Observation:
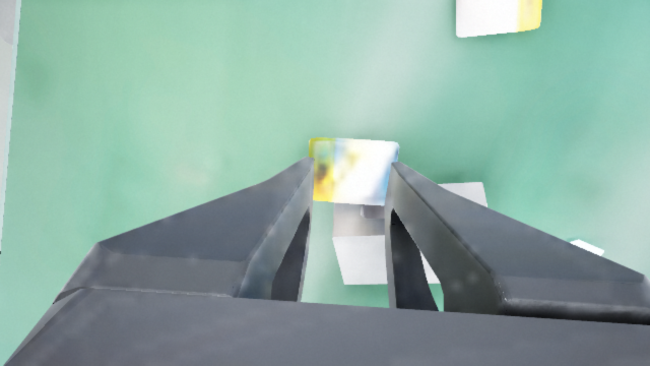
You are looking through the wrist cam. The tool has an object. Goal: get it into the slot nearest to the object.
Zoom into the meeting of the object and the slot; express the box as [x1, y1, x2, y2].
[250, 40, 540, 330]
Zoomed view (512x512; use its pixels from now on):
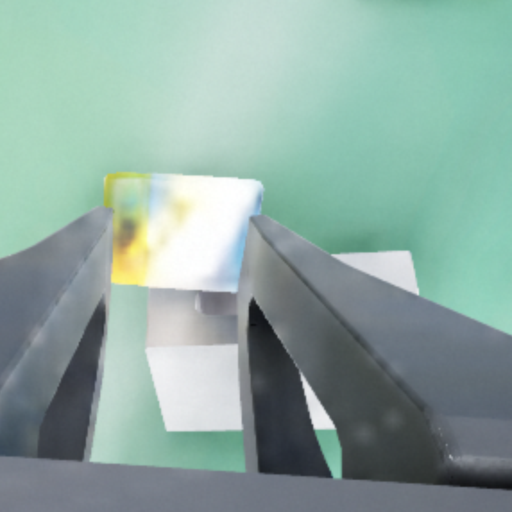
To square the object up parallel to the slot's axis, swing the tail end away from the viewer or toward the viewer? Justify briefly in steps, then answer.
If it were straight, the object would be seen about 35° from end-on
It's seen about 47° from end-on
Its tail end leans 47 - 35 = 12° away from the viewer, so its leading end points toward the viewer
Final answer: toward
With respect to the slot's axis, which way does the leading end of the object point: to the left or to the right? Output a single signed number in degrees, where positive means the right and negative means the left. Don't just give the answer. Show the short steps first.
Leading end at (173, 285)
20 mm back along its center line: (182, 188)
If it were straight, that would be at (159, 207)
The difference has a component of 24.0 px to the right
At about 6.75 px/mm, that's 24.0 / 6.75 = 3.6 mm
Its tail end leans asin(3.6 / 20) = 10° that way, so its leading end points to the left
Final answer: -10
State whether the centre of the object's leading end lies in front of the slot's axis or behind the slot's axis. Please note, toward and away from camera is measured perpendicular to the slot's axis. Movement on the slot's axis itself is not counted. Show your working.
Leading end at (173, 285), slot at (271, 299)
Gap along the axis ≈ 4.2 mm
Pushed straight in, it lands at (176, 299)
Its miss has a component of 8.7 px away from the viewer
Scale that way ≈ 4.92 px/mm
Offset = 8.7 / 4.92 = 1.8 mm
Final answer: behind
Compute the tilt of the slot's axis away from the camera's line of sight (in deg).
34
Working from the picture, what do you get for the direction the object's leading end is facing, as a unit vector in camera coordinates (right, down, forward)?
[-0.03, 0.75, 0.66]
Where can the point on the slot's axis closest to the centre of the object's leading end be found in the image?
(271, 285)
